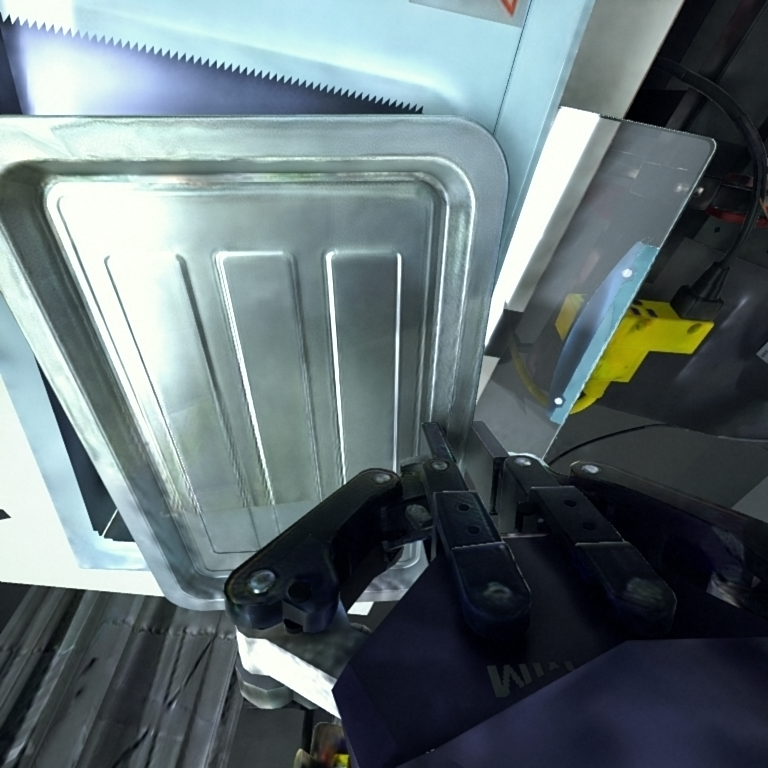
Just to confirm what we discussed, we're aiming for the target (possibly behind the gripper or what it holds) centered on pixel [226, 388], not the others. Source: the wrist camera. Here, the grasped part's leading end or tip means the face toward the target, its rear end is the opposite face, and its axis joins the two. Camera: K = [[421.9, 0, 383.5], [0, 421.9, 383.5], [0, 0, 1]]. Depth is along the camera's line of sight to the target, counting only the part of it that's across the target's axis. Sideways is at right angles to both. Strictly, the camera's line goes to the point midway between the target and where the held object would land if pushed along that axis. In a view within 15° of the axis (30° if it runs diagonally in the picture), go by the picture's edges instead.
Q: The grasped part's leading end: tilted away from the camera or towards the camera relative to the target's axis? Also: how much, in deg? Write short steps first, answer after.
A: If it were straight, the grasped part would be seen about 43° from end-on
It's seen about 42° from end-on
Its rear end leans 43 - 42 = 1° towards the camera, so its leading end points away from the camera
Answer: away, 1°
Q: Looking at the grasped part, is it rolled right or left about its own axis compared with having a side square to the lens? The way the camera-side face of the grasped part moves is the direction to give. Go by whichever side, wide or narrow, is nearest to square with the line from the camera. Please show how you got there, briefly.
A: Across its leading end, its midline runs from [138, 439] to [432, 428]
Square to the camera, that would run from [131, 407] to [425, 456]
So it's rolled about 15° left
Answer: left
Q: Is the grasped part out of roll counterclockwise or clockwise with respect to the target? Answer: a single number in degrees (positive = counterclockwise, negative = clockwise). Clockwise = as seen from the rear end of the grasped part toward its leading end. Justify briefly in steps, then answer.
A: Across its leading end, its midline runs from [138, 439] to [432, 428]
Matched to the target, that would run from [132, 418] to [428, 447]
So it's rolled about 10° counterclockwise
Answer: 10
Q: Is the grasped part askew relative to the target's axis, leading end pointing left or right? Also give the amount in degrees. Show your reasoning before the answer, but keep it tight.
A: Leading end at [288, 433]
10 mm back along its center line: [284, 450]
If it were straight, that would be at [284, 450]
The difference has a component of 0.0 px left
At about 2.5 px/mm, that's 0.0 / 2.5 = 0.0 mm
Its rear end leans asin(0.0 / 10) = 0° that way
Answer: 0°
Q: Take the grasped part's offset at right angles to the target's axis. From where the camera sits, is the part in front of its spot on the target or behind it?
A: behind
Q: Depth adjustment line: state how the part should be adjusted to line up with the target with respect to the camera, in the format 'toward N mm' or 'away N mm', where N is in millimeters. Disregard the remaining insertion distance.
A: toward 10.3 mm
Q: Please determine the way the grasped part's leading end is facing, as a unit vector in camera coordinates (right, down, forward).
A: [-0.06, -0.56, 0.82]
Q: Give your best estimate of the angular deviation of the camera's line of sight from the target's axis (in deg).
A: 39°
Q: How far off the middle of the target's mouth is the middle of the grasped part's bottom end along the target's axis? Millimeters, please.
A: 5.6 mm
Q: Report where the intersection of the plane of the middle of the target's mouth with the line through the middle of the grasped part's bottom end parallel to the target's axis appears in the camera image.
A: [289, 425]
